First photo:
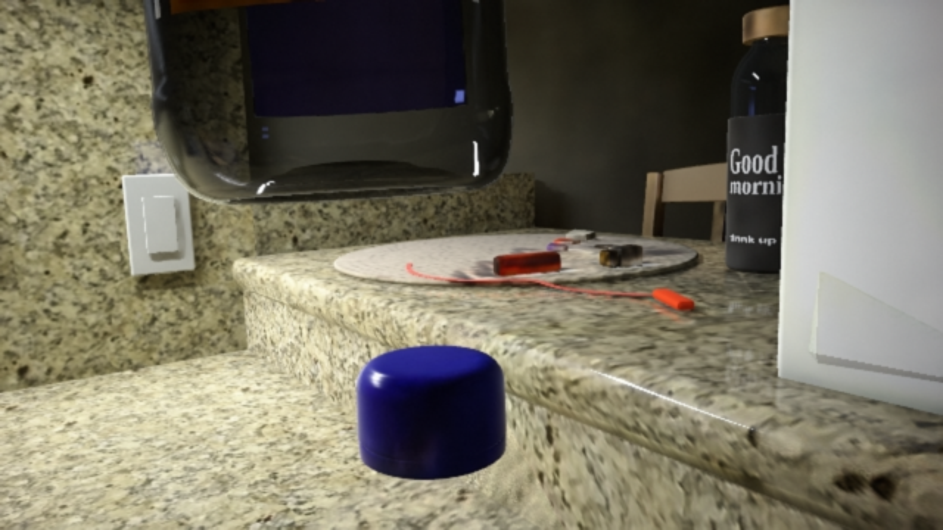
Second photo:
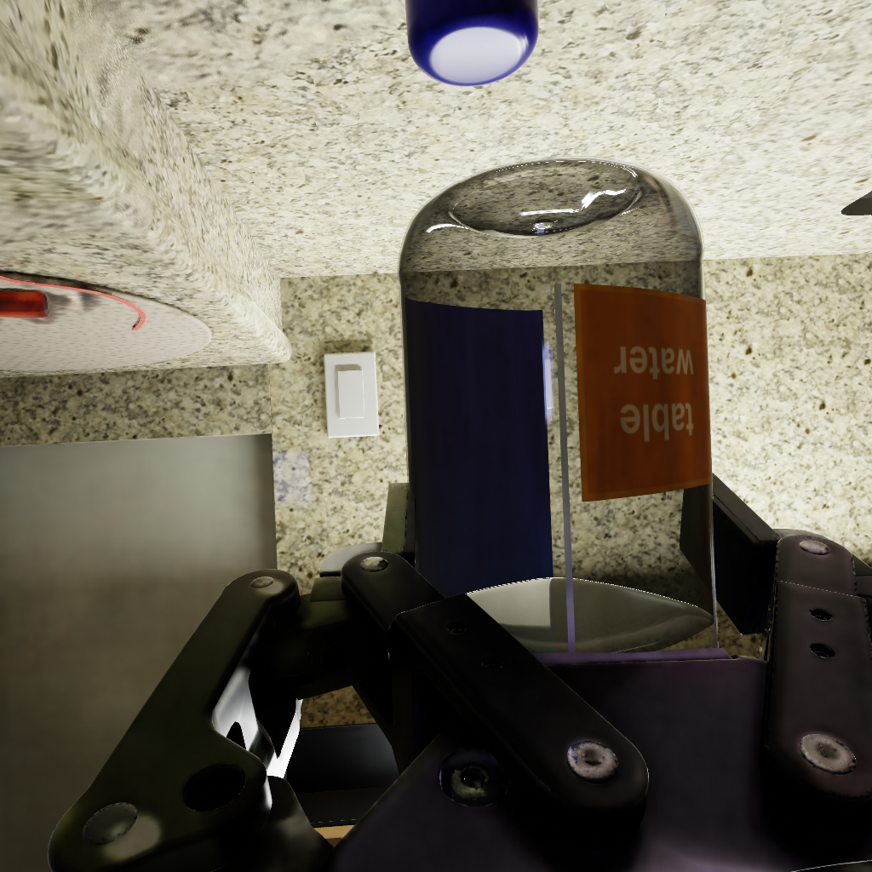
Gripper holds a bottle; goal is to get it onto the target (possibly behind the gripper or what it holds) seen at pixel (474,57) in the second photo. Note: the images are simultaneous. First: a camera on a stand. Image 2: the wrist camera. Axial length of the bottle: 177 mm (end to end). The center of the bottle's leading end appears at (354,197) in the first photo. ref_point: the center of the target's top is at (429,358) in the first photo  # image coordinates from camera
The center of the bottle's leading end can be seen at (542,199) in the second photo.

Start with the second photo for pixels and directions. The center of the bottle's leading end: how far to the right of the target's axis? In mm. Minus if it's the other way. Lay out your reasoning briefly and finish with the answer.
Leading end at (542,199), target at (474,57)
Gap along the axis ≈ 33.9 mm
Pushed straight on, it lands at (534,60)
Its miss has a component of 60.1 px to the right
Scale that way ≈ 4.29 px/mm
Offset = 60.1 / 4.29 = 14.0 mm
Answer: 14.0
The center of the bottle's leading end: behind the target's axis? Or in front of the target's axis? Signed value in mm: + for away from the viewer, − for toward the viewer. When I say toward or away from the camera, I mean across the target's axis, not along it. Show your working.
The second photo: leading end at (542,199), target at (474,57)
The first photo: leading end at (354,197), target at (429,358)
Let g be the gap along the axis, d the offset away from the second photo's camera, and s the offset to the right in the second photo
s ≈ 14.0 mm
In the second photo it looks 30.3 mm out along the axis: 0.84 g + 0.54 d - 0.03 s = 30.3
In the first photo it looks -13.1 mm across the axis (right is positive): -0.67 d - 0.74 s = -13.1
Solving: g = 33.9 mm, d = 4.1 mm
Answer: 4.1
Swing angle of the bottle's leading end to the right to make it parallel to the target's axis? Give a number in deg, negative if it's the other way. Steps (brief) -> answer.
Leading end at (542,199)
50 mm back along its center line: (550,412)
If it were straight, that would be at (556,411)
The difference has a component of 4.9 px to the left
At about 4.35 px/mm, that's 4.9 / 4.35 = 1.1 mm
Its tail end leans asin(1.1 / 50) = 1° that way, so its leading end points to the right
Answer: -1
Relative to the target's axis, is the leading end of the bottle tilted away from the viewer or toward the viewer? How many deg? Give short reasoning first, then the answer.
If it were straight, the bottle would be seen about 68° from end-on
It's seen about 72° from end-on
Its tail end leans 72 - 68 = 4° away from the viewer, so its leading end points toward the viewer
Answer: 4° toward
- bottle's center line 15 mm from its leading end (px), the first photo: (348,117)
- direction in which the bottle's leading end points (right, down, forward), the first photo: [0.06, 1.00, 0.07]
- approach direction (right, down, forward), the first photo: [0.03, 0.99, 0.13]
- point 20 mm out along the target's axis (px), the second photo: (478,140)
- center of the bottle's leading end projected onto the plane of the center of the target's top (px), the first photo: (363,369)
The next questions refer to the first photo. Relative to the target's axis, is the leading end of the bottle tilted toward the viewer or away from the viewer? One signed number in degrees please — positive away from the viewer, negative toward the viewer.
-4
